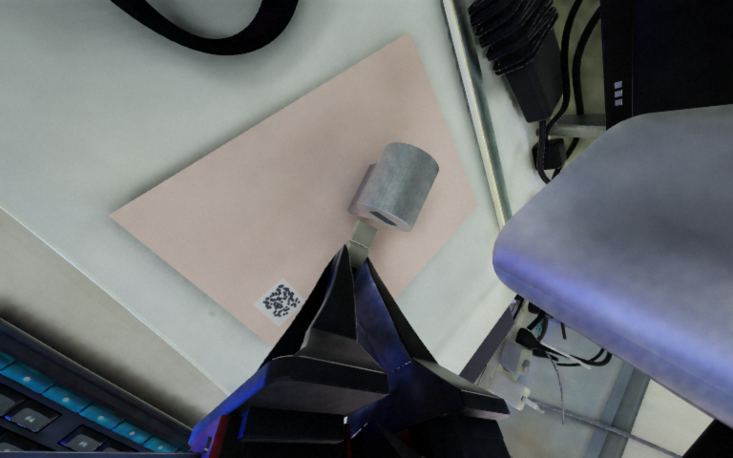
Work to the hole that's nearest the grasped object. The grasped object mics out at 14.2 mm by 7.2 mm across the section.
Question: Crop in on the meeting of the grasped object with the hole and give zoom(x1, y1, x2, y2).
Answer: zoom(330, 180, 430, 280)
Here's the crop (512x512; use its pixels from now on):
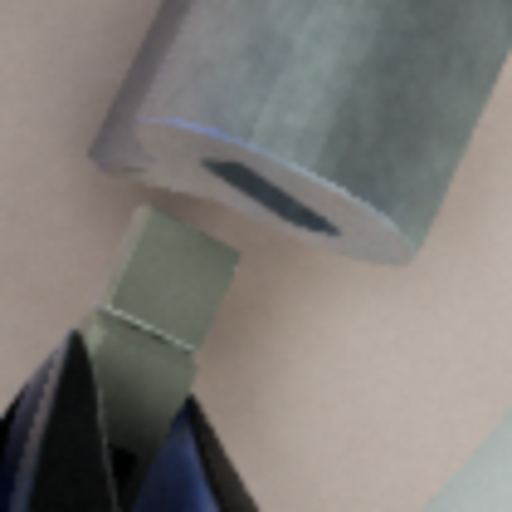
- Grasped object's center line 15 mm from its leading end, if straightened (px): (129, 355)
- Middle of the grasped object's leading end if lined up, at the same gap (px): (244, 255)
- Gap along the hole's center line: 6.9 mm
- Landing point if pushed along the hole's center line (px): (218, 172)
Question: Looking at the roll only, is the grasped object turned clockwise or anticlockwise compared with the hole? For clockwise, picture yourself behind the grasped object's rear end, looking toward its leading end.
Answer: Anticlockwise
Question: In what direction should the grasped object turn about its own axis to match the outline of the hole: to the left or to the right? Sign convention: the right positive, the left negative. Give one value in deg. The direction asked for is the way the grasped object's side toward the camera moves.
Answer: 12
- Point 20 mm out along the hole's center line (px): (192, 365)
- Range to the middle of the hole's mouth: 13.4 cm
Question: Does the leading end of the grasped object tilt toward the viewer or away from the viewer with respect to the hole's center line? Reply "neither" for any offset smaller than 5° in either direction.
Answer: neither
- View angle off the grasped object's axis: 81°
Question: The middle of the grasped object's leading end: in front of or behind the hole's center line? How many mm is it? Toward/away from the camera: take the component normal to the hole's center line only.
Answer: Hard to tell from this view: probably between 3.0 mm in front and 9.0 mm behind. A closer look or another angle would help.
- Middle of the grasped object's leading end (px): (190, 228)
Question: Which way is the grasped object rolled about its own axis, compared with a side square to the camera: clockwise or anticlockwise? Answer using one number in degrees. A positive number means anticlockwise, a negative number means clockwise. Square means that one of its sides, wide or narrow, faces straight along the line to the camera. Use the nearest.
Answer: -19
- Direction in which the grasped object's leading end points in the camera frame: [0.41, -0.90, 0.14]
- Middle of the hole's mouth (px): (271, 197)
